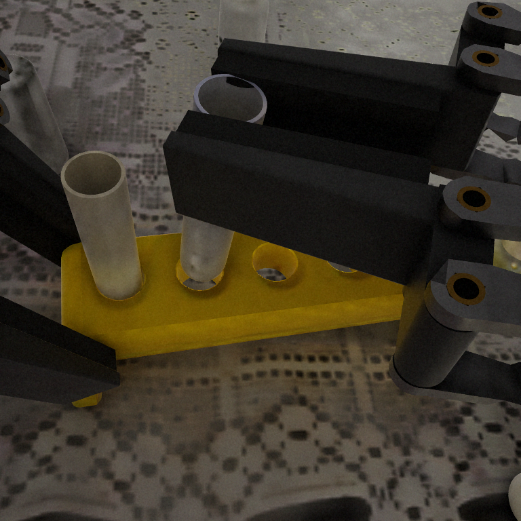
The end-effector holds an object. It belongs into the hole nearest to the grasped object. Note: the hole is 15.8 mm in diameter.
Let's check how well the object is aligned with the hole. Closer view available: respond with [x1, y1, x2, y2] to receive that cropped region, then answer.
[160, 190, 270, 300]
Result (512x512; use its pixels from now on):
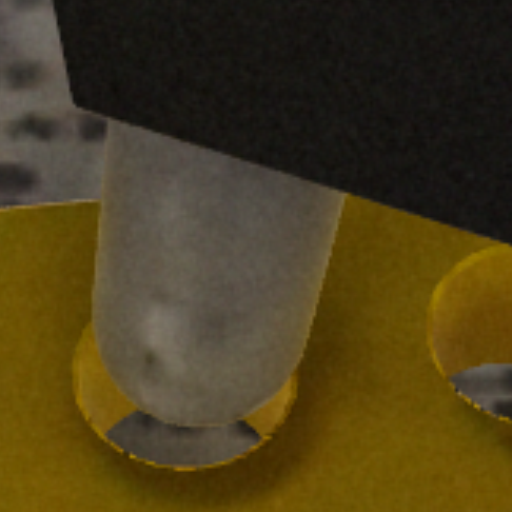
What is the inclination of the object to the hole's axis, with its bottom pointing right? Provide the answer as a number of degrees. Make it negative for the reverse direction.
-4.0
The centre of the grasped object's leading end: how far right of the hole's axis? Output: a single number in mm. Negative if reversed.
1
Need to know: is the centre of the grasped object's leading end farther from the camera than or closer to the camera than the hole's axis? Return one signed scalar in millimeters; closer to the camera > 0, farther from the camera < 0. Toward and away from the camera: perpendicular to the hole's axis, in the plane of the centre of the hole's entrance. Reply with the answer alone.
0
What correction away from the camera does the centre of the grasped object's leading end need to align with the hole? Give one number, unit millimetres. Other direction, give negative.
0
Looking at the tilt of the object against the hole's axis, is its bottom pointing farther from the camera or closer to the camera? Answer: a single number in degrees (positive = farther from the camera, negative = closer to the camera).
1.1
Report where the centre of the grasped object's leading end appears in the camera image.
[193, 359]
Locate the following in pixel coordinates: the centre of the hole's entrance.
[186, 371]
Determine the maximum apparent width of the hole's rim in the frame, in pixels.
213 px
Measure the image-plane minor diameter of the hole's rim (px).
179 px
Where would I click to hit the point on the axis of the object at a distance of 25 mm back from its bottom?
[227, 168]
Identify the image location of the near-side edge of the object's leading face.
[191, 436]
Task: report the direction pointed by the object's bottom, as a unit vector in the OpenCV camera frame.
[-0.18, 0.52, 0.84]
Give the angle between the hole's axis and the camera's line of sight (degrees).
31.6 degrees
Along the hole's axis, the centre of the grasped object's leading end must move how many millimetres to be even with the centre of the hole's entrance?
1 mm
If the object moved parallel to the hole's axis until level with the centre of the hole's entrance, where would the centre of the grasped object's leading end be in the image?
[193, 369]
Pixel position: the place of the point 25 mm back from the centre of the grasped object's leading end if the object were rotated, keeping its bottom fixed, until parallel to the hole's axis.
[200, 160]
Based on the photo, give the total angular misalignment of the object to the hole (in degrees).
4.1 degrees
